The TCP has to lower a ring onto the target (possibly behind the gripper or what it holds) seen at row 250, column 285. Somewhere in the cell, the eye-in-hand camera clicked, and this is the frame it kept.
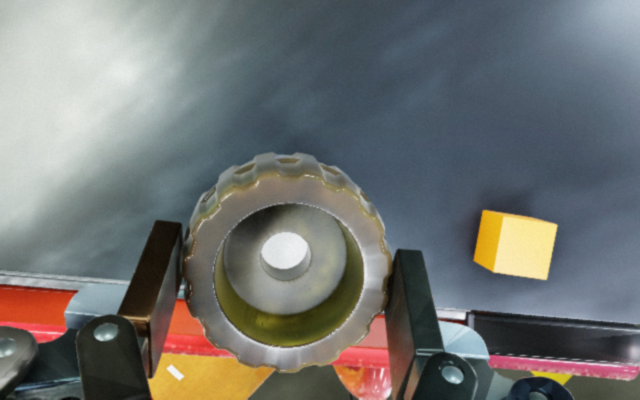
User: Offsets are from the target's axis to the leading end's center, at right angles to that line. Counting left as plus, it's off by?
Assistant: 0.6 mm
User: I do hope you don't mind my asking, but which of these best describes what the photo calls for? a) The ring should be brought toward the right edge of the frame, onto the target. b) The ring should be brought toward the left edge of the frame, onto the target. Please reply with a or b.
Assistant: a
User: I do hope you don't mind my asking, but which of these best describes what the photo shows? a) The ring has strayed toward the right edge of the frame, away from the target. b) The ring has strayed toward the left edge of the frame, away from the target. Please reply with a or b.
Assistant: b
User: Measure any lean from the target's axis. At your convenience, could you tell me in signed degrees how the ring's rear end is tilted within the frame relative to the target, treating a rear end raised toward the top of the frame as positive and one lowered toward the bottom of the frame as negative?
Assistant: -4°
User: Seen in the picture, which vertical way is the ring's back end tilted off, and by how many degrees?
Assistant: Down, 4°
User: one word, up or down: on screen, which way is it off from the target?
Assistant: up
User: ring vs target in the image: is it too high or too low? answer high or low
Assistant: high
